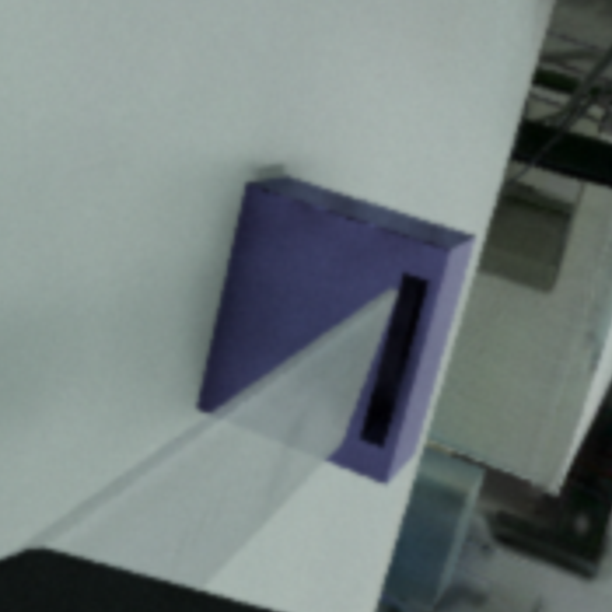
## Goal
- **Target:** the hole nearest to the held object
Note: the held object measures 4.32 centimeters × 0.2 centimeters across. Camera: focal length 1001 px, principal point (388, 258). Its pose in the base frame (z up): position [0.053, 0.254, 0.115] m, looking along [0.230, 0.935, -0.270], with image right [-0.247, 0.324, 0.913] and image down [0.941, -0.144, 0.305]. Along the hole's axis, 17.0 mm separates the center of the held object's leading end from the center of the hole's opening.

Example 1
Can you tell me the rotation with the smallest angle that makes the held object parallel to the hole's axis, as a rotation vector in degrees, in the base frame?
[3, 0, 0]

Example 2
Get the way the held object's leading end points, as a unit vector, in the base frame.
[-0.01, 1.00, -0.05]

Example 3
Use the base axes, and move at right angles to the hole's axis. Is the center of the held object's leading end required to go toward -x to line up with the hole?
no

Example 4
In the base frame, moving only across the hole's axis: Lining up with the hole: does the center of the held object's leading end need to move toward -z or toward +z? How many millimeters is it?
+z, 2.2 mm

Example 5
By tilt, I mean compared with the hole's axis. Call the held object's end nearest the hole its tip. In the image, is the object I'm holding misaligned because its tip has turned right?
No

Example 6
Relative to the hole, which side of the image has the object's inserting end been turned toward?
Left

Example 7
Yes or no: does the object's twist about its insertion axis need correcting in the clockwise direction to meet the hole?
No

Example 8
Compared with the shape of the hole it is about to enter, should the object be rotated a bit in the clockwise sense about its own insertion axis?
No

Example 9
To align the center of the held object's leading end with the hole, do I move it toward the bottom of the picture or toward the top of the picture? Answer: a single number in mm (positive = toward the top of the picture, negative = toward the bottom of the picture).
-2.7

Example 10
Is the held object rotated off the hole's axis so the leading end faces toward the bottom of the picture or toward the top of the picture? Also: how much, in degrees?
up, 1 degree

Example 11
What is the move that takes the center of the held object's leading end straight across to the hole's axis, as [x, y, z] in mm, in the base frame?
[2.2, 0.0, 2.2]

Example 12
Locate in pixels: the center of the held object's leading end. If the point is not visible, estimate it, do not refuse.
(365, 367)

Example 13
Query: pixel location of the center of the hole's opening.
(393, 362)

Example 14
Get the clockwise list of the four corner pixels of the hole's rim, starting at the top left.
(403, 272), (428, 280), (383, 448), (359, 439)

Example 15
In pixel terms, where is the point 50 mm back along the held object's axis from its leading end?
(290, 434)

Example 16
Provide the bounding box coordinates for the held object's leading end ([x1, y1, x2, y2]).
[334, 287, 398, 443]

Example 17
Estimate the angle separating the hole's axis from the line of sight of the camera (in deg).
24 degrees

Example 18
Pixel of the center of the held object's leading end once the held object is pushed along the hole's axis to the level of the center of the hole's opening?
(387, 351)
